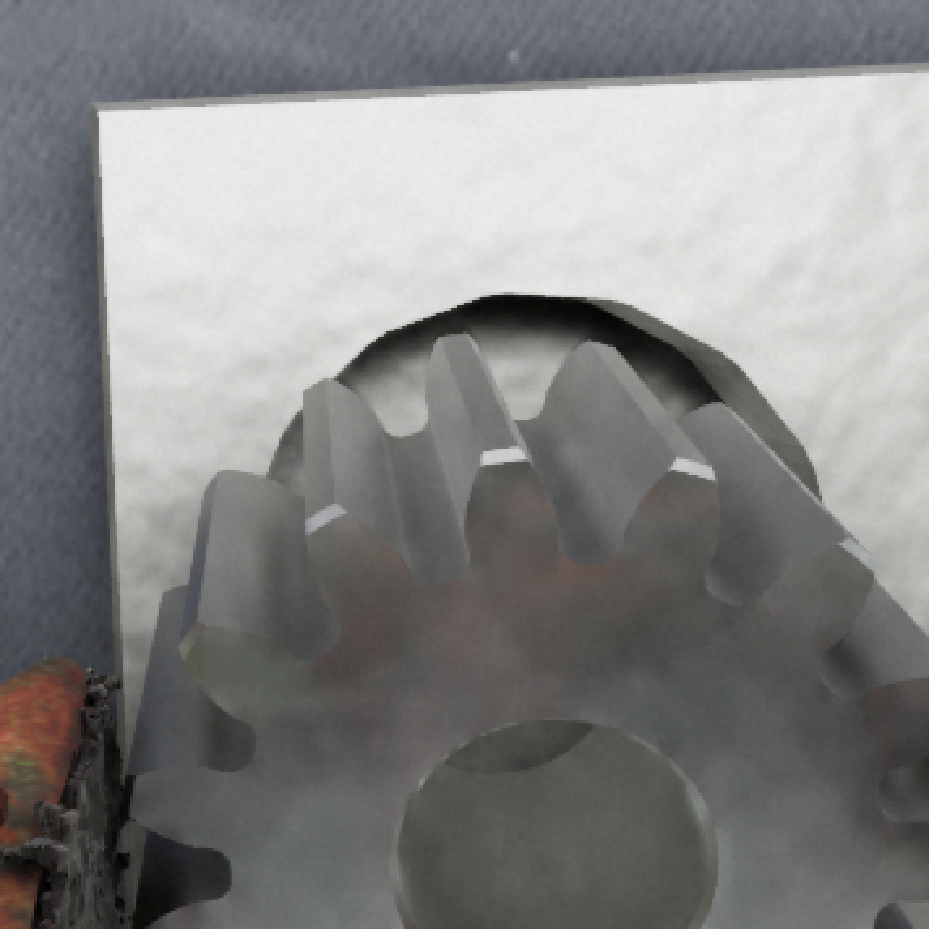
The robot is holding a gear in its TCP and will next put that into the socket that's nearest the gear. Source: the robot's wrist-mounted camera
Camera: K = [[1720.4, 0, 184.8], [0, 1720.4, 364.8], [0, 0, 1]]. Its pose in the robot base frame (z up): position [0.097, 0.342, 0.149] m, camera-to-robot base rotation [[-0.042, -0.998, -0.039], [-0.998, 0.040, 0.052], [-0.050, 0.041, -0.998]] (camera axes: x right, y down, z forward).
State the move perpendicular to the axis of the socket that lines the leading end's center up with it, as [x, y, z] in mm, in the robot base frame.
[1.1, -5.6, 0.0]
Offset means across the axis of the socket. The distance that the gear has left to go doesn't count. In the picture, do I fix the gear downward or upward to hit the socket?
Fix it upward in the picture.
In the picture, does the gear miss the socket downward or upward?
It misses downward in the picture.
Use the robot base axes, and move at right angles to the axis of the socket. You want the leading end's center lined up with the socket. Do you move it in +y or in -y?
-y
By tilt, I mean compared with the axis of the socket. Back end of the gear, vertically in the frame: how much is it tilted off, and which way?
11°, down
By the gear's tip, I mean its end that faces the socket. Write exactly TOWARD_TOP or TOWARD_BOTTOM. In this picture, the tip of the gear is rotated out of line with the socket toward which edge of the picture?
TOWARD_TOP
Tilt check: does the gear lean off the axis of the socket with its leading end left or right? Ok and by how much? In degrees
1° right
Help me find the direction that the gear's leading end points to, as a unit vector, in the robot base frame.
[0.19, -0.02, -0.98]
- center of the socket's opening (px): (536, 588)
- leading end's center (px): (494, 659)
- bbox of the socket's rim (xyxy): [243, 295, 838, 881]
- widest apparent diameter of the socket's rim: 595 px
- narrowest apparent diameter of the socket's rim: 583 px
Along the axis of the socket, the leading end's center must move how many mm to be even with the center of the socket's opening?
Unclear from nearly end-on: about 7 to 21 mm. A side view would settle it.
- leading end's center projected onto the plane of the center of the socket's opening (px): (461, 605)
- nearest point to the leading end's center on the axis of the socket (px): (583, 640)
